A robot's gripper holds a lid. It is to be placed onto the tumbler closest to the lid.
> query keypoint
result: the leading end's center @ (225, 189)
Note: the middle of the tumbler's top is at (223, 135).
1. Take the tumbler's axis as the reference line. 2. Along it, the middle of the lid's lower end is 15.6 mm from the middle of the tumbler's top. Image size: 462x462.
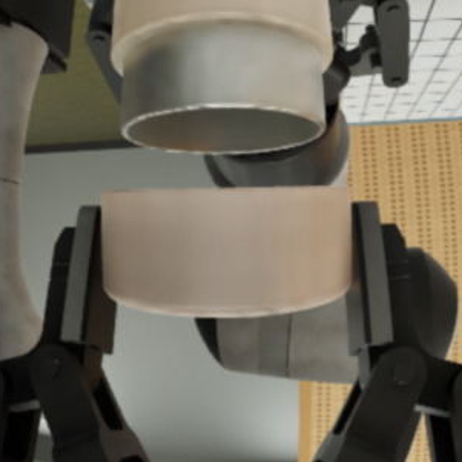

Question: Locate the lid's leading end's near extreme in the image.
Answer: (226, 187)

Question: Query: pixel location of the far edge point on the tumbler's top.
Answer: (223, 154)

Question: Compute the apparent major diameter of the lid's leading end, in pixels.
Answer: 249

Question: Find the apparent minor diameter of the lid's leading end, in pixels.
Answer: 2

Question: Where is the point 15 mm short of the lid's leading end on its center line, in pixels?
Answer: (226, 247)

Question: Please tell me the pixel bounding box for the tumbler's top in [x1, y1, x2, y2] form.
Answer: [120, 106, 327, 154]

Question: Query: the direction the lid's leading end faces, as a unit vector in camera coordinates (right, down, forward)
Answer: [-0.02, -1.00, 0.09]

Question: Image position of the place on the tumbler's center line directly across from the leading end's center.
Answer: (224, 191)

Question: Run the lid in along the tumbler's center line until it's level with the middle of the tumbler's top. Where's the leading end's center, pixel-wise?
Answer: (224, 130)

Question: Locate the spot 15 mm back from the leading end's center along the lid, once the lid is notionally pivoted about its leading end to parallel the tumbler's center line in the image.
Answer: (226, 247)

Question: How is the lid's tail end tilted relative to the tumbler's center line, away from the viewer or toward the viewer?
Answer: away

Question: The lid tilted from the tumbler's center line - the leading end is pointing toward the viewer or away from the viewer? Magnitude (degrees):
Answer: 6° toward

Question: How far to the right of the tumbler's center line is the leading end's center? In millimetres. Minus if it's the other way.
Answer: 0.4

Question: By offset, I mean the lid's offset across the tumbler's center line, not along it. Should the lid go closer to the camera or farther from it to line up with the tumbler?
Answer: Farther

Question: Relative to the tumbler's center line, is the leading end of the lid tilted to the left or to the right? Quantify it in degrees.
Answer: 0°

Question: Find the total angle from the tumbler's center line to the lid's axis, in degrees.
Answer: 6
